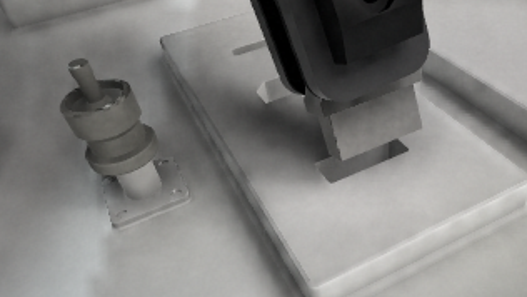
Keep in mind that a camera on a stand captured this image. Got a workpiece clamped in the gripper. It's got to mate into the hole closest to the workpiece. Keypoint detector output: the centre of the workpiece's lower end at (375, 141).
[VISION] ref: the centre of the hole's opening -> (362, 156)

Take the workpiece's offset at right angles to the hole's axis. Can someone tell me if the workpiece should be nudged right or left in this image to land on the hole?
It should be nudged left.
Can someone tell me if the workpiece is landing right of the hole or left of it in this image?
It's landing right of it.
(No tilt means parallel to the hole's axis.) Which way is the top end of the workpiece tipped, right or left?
It's tipped left.
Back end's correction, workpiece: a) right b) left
a
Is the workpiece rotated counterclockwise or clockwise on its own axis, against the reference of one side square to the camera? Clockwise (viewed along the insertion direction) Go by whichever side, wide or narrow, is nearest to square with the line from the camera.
counterclockwise
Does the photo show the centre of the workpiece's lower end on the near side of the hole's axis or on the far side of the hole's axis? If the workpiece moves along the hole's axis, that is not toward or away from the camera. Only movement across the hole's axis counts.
near side
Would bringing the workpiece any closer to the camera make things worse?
Yes
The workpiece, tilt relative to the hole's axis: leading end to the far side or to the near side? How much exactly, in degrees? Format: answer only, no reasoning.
21 deg to the near side
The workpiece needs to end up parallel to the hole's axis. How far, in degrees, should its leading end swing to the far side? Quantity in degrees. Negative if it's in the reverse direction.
21
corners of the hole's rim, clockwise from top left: (314, 163), (390, 132), (409, 149), (330, 183)
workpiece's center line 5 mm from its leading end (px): (369, 118)
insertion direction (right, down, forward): [0.09, 0.71, 0.70]
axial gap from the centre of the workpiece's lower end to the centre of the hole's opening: 5.9 mm
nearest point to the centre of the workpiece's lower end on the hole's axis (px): (360, 134)
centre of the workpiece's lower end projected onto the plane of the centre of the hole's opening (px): (376, 163)
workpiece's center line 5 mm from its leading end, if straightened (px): (375, 121)
